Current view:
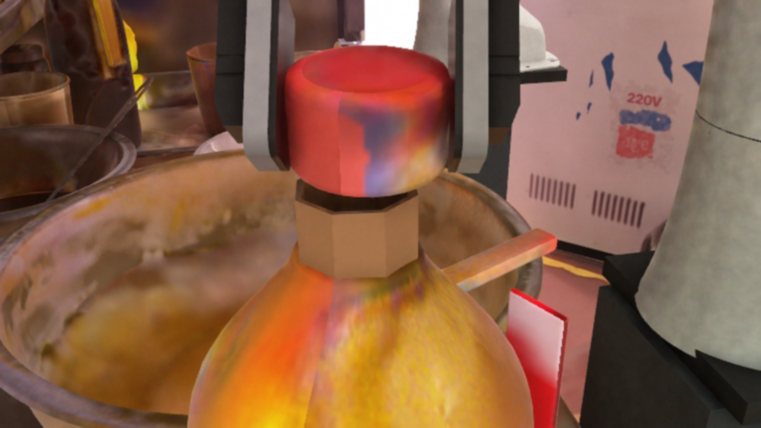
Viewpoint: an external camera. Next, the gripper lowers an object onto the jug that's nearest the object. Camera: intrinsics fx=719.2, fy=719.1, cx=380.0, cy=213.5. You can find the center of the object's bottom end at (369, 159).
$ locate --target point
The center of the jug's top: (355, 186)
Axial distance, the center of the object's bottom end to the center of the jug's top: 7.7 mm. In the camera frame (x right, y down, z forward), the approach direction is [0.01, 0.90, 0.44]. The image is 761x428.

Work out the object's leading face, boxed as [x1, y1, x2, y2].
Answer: [290, 126, 447, 200]

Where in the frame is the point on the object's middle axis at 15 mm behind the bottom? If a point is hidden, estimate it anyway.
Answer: (367, 98)

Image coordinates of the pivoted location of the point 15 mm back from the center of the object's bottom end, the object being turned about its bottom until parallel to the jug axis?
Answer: (367, 96)

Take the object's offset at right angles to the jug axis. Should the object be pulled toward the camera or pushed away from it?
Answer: pushed

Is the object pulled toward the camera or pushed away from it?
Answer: pulled

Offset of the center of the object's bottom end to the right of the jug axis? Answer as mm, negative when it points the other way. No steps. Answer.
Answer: 3

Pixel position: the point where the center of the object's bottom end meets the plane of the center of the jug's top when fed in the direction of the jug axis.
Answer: (369, 190)

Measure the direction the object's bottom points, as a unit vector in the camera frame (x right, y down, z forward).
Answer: [0.01, 0.85, 0.53]

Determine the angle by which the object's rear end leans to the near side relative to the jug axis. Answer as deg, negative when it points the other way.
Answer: 6

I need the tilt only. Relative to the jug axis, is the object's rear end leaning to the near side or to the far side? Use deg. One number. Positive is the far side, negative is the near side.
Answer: -6

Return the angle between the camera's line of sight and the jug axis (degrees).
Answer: 66
